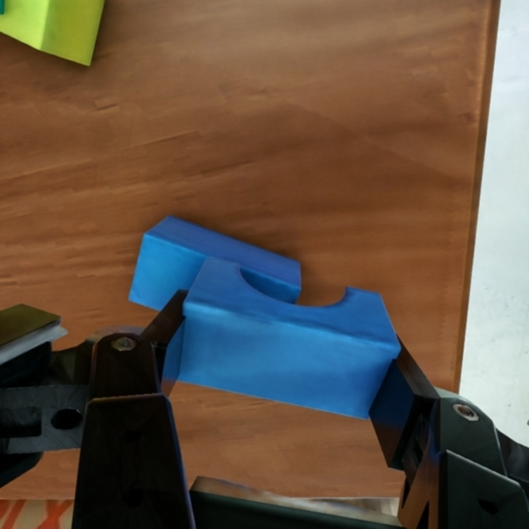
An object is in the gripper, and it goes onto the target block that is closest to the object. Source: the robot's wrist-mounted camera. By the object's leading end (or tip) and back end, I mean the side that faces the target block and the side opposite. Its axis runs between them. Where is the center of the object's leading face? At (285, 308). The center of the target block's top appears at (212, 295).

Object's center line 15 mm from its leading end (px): (283, 334)
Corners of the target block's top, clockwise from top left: (142, 232), (303, 289), (275, 352), (126, 301)
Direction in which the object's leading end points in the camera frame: [0.08, -0.44, 0.89]
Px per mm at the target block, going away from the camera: 2.4
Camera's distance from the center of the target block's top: 13.5 cm
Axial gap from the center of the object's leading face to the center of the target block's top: 4 mm
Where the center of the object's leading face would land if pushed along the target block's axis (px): (285, 303)
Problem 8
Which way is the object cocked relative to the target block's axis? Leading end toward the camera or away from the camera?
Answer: Toward
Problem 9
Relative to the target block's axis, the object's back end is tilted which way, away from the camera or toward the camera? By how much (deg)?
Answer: 5° away
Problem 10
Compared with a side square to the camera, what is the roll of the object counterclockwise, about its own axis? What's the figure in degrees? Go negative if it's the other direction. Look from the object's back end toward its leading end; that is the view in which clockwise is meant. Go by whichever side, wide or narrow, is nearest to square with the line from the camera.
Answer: -9
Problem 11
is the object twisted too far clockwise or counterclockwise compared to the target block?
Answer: counterclockwise
